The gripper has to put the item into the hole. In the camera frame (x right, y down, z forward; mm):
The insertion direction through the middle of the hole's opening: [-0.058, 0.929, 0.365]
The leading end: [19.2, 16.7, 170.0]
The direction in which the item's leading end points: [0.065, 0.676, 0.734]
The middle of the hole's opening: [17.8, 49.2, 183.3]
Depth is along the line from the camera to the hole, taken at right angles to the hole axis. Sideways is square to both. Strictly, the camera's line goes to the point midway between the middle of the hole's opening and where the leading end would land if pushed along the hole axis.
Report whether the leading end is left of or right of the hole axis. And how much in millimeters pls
left, 0.5 mm
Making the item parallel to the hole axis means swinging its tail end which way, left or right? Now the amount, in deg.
right, 3 degrees
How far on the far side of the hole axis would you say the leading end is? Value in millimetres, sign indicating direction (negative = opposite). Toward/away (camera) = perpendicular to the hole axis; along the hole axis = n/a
-0.6
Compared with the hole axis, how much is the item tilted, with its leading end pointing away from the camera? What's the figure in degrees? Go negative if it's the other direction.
27
